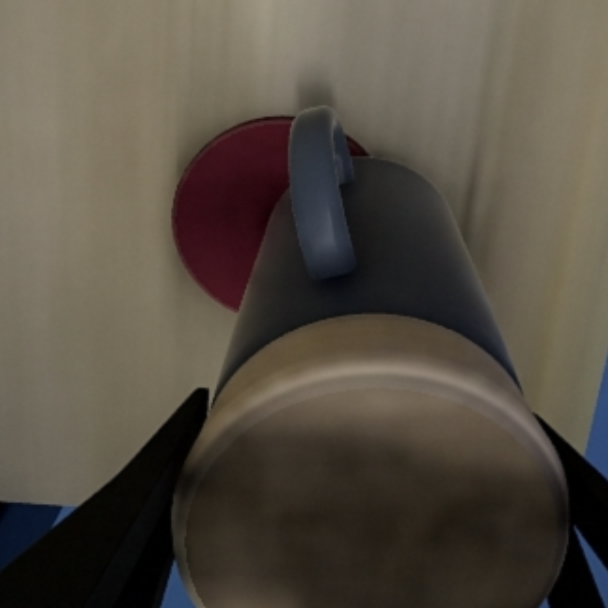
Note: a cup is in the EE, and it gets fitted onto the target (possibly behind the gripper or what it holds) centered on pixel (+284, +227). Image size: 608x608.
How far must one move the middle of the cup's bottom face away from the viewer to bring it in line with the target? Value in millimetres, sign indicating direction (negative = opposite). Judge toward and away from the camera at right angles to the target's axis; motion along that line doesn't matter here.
-5
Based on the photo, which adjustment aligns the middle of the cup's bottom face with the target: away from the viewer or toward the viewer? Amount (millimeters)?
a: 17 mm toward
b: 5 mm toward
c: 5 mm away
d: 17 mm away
b
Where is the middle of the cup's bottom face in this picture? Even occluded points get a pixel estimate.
(361, 247)
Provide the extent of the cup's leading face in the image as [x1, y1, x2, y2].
[266, 155, 457, 332]
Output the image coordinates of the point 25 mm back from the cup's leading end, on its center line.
(363, 285)
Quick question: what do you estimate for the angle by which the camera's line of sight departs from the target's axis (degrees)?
30
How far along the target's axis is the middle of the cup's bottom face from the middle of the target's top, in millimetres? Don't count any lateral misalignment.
2 mm
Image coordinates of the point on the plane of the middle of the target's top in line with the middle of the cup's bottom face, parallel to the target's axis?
(361, 245)
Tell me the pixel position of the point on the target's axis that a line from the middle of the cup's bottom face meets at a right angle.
(283, 229)
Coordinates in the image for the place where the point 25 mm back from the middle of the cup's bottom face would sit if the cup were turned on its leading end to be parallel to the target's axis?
(363, 285)
